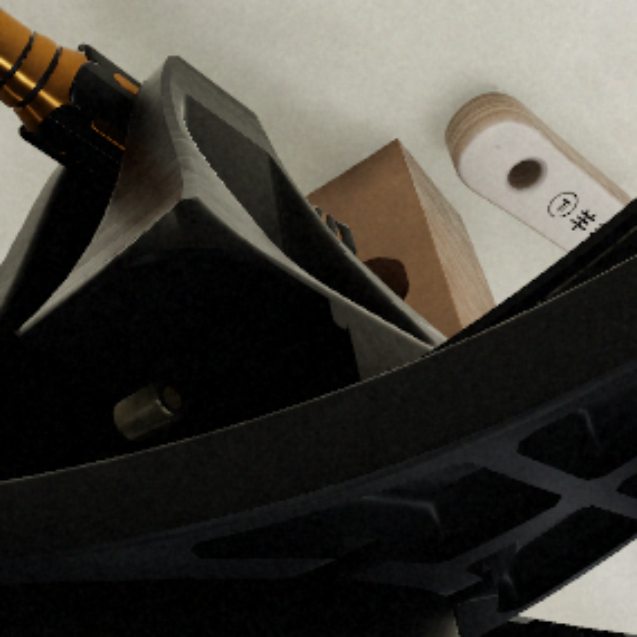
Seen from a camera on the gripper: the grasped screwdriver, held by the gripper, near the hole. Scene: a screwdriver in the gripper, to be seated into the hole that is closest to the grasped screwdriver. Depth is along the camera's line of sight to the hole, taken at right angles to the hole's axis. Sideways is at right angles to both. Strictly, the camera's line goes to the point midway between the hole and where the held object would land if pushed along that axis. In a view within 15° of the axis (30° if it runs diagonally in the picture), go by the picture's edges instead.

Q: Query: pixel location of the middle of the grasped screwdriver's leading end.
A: (321, 268)
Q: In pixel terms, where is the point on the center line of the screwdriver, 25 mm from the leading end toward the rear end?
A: (231, 210)
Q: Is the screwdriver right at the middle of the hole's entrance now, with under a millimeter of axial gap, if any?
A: no
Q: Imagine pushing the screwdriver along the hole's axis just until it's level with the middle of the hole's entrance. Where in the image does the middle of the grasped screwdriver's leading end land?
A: (393, 337)
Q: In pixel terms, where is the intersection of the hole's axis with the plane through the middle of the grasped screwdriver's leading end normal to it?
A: (295, 228)
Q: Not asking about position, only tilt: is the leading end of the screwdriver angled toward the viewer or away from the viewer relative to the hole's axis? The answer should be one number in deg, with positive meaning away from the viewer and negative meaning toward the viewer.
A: 1
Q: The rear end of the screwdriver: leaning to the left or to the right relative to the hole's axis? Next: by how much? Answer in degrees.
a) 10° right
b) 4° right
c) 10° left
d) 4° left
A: c
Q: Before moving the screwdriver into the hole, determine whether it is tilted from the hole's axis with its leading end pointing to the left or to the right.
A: right
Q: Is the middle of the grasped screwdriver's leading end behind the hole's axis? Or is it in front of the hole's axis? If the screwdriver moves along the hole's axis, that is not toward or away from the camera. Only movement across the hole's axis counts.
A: in front
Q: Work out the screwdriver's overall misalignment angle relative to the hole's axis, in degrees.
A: 10
